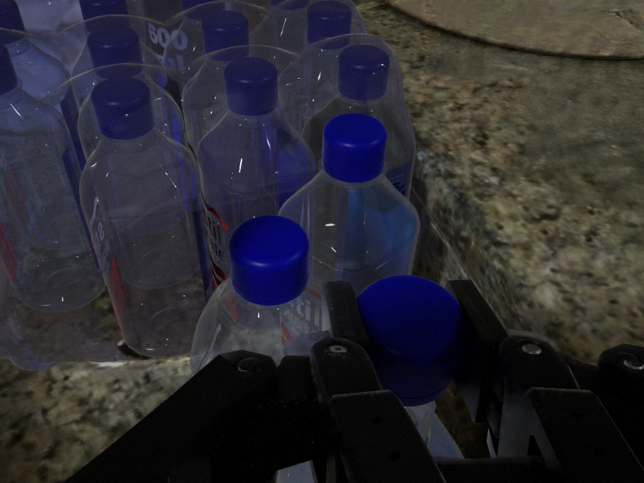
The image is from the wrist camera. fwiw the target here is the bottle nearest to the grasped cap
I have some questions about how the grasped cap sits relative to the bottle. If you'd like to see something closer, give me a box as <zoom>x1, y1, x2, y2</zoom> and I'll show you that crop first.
<zoom>350, 300, 530, 480</zoom>
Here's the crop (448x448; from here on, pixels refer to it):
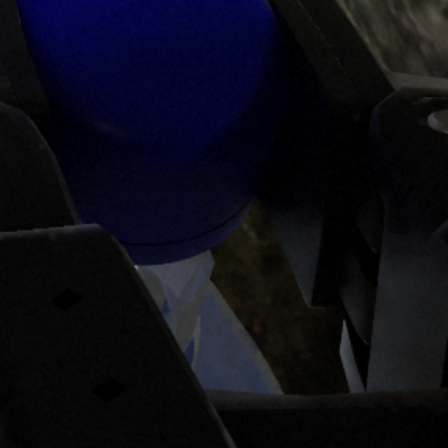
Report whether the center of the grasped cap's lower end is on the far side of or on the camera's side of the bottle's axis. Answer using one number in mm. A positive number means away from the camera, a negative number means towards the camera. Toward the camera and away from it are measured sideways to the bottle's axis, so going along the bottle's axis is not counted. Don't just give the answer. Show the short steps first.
Lower end at [125, 149], bottle at [107, 242]
Gap along the axis ≈ 13.3 mm
Pushed straight on, it lands at [111, 218]
Its miss has a component of 24.2 px away from the camera
Scale that way ≈ 7.41 px/mm
Offset = 24.2 / 7.41 = 3.3 mm
So: 3.3
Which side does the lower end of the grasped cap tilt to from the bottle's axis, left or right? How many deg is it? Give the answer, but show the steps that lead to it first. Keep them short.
Lower end at [125, 149]
20 mm back along its center line: [149, 30]
If it were straight, that would be at [148, 30]
The difference has a component of 1.0 px right
At about 10.12 px/mm, that's 1.0 / 10.12 = 0.1 mm
Its rear end leans asin(0.1 / 20) = 0° that way
So: 0°
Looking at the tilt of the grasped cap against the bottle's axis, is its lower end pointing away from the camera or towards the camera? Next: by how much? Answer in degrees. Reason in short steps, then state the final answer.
If it were straight, the grasped cap would be seen about 37° from end-on
It's seen about 37° from end-on
Its rear end leans 37 - 37 = 0°
So: 0°
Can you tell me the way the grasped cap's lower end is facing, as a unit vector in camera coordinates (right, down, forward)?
[-0.03, 0.73, 0.68]
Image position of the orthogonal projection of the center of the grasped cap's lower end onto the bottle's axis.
[121, 173]
